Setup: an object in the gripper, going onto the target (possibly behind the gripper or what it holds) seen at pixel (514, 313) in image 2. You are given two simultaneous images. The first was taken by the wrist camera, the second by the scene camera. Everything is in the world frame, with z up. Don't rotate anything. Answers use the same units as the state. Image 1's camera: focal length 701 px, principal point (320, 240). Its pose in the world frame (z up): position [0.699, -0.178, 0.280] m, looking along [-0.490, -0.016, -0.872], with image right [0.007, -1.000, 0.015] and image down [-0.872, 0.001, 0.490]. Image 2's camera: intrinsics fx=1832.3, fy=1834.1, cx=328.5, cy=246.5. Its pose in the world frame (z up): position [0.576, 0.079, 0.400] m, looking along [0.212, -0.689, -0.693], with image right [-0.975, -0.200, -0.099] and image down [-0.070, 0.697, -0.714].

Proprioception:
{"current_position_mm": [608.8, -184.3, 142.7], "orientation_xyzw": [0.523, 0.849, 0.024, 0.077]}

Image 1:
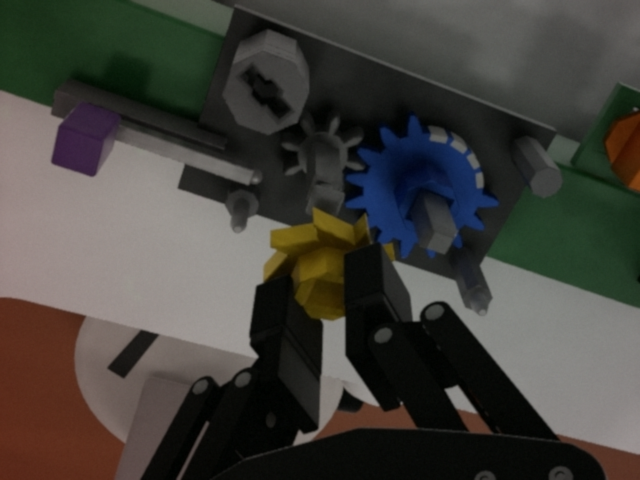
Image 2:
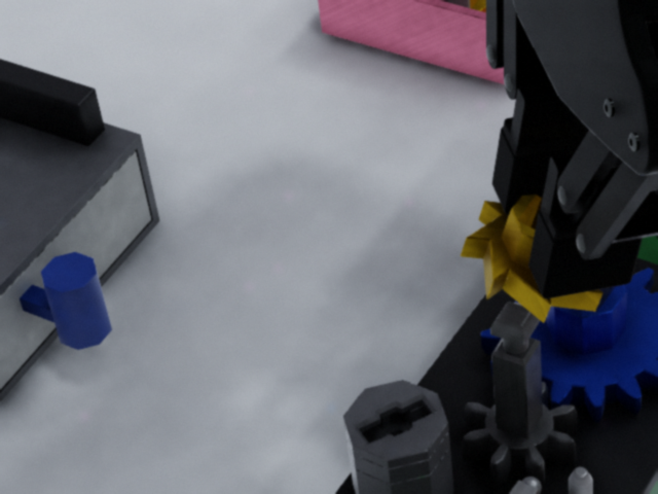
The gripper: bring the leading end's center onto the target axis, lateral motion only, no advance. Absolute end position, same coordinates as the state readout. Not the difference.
[613.5, -184.1, 142.7]

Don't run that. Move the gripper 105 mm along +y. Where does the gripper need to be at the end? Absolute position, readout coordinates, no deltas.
[608.8, -79.3, 142.7]
